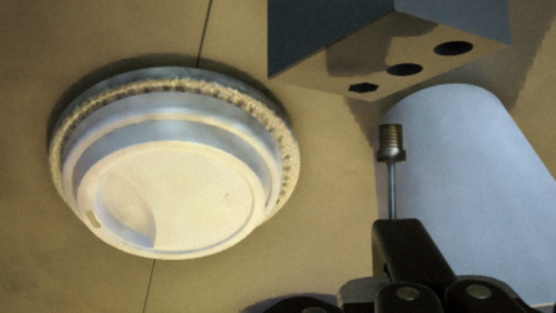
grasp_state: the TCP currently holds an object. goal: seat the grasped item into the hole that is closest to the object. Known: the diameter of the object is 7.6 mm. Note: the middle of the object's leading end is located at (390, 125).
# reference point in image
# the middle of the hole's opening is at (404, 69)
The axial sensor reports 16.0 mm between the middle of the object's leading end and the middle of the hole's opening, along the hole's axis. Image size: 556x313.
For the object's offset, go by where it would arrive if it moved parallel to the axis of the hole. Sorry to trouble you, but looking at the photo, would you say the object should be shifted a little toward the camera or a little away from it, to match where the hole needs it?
away
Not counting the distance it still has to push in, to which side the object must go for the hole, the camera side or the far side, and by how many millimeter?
To the far side, 2.4 mm.
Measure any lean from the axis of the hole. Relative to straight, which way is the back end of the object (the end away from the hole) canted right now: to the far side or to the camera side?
Far side
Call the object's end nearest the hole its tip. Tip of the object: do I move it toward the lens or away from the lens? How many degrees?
Away from the lens, 6°
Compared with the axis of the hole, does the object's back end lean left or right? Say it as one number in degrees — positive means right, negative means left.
-1
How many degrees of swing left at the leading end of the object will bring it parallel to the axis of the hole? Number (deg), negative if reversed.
+1
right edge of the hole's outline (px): (423, 68)
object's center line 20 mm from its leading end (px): (392, 203)
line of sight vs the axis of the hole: 70°
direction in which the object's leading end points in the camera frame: [0.00, -0.99, 0.13]
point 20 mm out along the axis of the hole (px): (408, 142)
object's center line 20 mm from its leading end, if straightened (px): (393, 202)
